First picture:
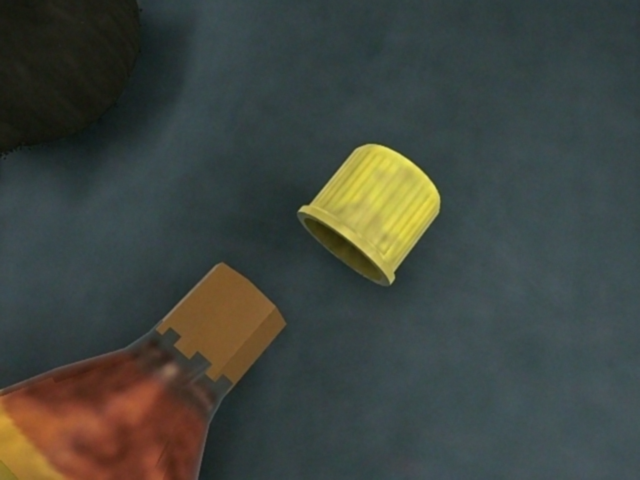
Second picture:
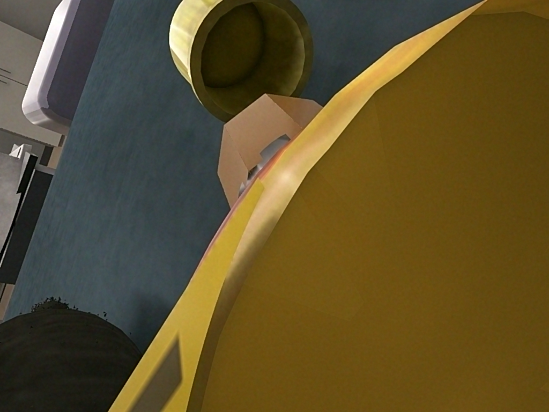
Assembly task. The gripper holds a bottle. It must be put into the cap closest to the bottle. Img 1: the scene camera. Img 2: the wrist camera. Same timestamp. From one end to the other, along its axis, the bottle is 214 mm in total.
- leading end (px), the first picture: [250, 293]
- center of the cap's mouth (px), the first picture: [342, 249]
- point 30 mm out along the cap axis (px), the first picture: [274, 334]
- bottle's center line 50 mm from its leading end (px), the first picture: [110, 447]
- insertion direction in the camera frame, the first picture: [0.62, -0.77, 0.17]
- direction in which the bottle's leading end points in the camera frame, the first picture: [0.62, -0.70, 0.36]
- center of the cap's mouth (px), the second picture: [255, 63]
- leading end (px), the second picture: [277, 154]
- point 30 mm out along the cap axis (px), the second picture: [316, 105]
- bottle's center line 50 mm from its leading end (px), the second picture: [400, 316]
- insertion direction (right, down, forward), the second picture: [-0.43, -0.52, 0.74]
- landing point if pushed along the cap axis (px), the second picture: [234, 112]
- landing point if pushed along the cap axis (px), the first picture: [307, 224]
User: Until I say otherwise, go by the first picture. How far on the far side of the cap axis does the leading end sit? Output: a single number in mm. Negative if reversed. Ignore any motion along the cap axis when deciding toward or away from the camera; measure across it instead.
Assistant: 4
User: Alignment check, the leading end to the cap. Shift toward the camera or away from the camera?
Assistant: toward
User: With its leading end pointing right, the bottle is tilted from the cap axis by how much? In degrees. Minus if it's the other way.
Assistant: 3
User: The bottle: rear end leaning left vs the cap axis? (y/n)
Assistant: yes
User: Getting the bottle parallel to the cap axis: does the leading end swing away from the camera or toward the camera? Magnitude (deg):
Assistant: toward, 12 degrees
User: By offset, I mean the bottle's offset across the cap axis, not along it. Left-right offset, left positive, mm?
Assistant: 12 mm
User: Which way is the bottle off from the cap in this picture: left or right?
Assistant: left
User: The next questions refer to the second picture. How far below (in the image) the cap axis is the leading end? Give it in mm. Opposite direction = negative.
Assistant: 12
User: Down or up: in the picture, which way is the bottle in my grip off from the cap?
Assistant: down
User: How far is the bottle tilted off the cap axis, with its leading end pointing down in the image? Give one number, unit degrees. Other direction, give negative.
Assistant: 6
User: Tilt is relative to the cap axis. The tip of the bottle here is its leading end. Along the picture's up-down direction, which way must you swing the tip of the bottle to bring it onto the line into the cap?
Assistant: Upward
